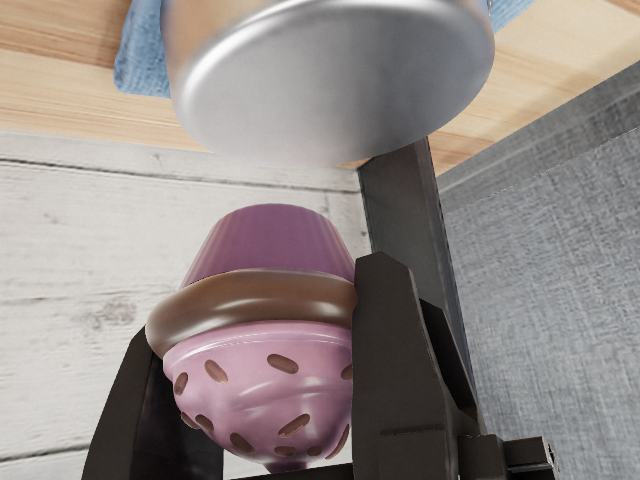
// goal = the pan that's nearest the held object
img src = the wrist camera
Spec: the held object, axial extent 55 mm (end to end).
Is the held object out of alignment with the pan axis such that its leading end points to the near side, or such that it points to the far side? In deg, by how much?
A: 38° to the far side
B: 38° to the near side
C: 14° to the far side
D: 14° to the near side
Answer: C
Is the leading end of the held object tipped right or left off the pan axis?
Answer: Right
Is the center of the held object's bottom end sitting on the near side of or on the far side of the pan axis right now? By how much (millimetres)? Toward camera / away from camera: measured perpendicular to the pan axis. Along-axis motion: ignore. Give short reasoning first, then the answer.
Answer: Leading end at x=274, y=234, pan at x=337, y=108
Gap along the axis ≈ 38.0 mm
Pushed straight on, it lands at x=255, y=94
Its miss has a component of 26.9 px to the near side
Scale that way ≈ 1.9 px/mm
Offset = 26.9 / 1.9 = 14.2 mm
=> 14.2 mm to the near side
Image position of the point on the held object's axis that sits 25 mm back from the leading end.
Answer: x=273, y=334
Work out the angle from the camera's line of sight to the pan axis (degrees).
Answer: 61
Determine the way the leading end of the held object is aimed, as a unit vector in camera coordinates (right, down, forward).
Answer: [-0.03, -0.87, 0.49]
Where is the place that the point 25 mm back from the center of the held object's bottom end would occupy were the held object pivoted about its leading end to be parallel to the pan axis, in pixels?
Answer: x=288, y=338
